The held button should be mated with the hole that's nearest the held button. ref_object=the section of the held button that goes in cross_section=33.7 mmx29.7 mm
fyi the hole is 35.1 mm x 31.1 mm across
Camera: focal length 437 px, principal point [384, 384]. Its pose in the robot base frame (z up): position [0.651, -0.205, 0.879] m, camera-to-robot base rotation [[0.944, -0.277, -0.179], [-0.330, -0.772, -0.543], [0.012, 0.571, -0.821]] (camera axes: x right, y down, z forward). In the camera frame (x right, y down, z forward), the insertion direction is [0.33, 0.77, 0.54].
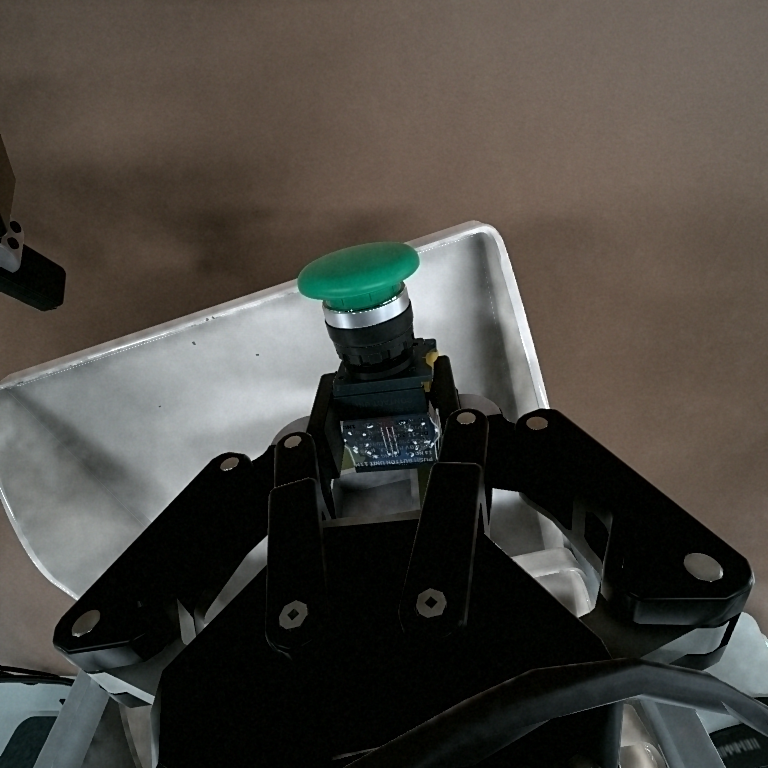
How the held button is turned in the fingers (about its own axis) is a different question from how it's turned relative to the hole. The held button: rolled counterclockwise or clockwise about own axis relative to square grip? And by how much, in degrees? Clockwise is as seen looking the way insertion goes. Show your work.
Across its leading end, its midline runs from [362, 448] to [438, 442]
Square in the fingers, that would run from [361, 450] to [438, 439]
So it's rolled about 5° clockwise
So: Clockwise, 5 deg
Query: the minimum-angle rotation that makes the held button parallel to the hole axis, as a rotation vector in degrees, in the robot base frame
[3, 0, 8]
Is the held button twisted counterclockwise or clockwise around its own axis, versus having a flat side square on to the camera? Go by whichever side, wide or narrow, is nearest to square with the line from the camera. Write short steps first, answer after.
Across its leading end, its midline runs from [362, 448] to [438, 442]
Square to the camera, that would run from [361, 454] to [437, 436]
So it's rolled about 13° clockwise
So: Clockwise
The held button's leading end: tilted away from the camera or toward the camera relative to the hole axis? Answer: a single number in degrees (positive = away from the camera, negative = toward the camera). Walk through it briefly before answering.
Leading end at [399, 445]
50 mm back along its center line: [373, 336]
If it were straight, that would be at [355, 345]
The difference has a component of 0.8 px away from the camera
At about 1.32 px/mm, that's 0.8 / 1.32 = 0.6 mm
Its rear end leans asin(0.6 / 50) = 1° that way, so its leading end points toward the camera
So: -1
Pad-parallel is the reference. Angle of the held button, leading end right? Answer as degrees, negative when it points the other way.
0
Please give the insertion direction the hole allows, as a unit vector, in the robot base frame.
[0.00, -1.00, 0.00]
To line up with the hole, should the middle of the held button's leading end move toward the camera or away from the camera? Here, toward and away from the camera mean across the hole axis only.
Toward
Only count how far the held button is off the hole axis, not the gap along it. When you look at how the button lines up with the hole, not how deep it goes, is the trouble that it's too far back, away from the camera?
Yes
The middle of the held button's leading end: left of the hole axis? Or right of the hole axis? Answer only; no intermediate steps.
Right
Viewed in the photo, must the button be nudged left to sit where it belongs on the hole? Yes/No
Yes
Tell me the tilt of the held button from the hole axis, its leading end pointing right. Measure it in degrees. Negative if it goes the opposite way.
-8
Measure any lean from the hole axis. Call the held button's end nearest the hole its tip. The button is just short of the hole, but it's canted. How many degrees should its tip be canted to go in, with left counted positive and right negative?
-8°
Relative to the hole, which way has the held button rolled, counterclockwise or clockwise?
Clockwise
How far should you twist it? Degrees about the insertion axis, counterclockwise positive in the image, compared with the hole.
+5
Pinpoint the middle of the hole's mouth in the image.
[369, 495]
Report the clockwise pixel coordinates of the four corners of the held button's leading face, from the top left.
[367, 426], [439, 419], [438, 467], [356, 473]
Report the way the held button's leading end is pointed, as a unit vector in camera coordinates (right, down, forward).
[0.20, 0.83, 0.51]
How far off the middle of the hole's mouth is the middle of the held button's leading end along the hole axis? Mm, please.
11.8 mm
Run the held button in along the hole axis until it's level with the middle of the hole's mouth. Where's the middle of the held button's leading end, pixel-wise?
[408, 464]
